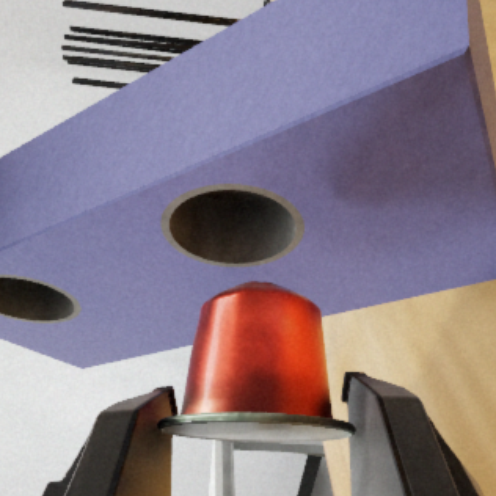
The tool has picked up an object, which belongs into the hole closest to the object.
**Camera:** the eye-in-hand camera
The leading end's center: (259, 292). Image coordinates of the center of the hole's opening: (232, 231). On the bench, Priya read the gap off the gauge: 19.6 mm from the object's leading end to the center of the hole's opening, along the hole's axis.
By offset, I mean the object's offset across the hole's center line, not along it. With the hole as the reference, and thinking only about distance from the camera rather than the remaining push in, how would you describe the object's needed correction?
Further from the camera
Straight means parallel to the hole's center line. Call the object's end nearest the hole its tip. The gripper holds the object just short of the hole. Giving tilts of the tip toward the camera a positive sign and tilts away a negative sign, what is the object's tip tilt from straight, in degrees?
+6°
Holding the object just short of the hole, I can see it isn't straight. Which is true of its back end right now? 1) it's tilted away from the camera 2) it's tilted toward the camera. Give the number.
1
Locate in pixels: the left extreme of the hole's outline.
(169, 229)
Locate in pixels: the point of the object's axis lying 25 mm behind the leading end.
(256, 421)
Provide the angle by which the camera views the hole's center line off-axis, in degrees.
58°
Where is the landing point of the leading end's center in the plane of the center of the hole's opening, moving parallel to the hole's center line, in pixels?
(261, 199)
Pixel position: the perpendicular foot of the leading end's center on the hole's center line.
(230, 315)
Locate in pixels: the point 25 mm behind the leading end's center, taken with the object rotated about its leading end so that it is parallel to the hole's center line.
(257, 418)
